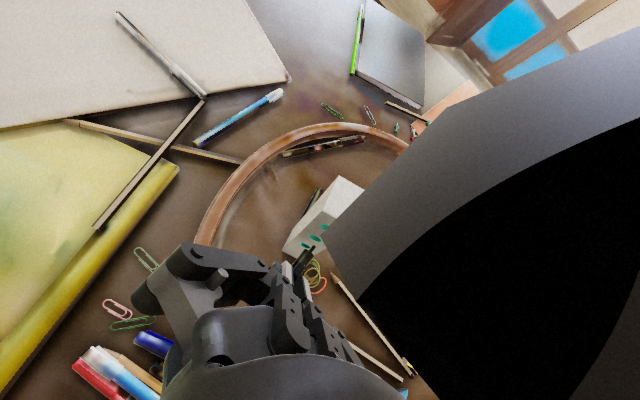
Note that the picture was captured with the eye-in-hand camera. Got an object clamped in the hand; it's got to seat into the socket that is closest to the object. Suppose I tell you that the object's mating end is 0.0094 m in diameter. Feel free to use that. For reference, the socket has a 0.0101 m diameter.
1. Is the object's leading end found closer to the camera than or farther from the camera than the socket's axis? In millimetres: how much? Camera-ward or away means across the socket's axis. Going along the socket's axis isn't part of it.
Unclear from this view: somewhere between 9 mm closer and 2 mm farther. I'd look again from closer, or from another side.
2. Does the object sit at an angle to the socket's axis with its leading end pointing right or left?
Right
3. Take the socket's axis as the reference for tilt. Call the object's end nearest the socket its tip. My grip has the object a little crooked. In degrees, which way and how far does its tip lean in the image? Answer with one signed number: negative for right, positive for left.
-13°
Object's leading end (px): x=314, y=245
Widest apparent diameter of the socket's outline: 13 px
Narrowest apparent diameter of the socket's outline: 4 px
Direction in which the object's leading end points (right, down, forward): [0.59, -0.69, 0.42]
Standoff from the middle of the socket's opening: 6 mm
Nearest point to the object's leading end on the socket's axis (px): x=312, y=244
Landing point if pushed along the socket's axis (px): x=317, y=239
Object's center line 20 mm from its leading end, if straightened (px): x=304, y=269
